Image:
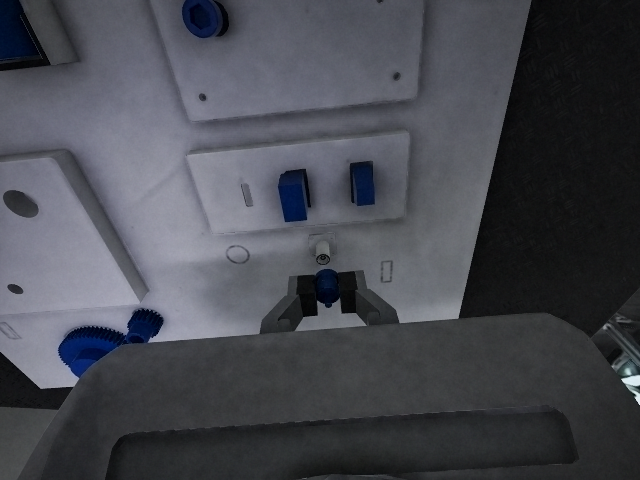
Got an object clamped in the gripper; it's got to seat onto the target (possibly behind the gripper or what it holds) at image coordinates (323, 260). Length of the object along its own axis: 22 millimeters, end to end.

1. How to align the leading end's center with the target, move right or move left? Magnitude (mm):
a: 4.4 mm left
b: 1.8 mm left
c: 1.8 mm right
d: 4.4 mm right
b
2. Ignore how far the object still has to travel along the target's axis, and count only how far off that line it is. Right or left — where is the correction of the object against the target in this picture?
Left
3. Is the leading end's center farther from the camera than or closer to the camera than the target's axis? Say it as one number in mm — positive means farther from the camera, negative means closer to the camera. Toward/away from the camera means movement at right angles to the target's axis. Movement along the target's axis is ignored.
+4.3
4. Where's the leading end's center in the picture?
(326, 277)
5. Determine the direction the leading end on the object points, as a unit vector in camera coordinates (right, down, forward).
[-0.02, -0.58, 0.81]
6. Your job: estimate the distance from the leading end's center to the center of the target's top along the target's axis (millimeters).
11.5 mm
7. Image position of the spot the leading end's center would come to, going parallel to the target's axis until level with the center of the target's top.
(326, 265)
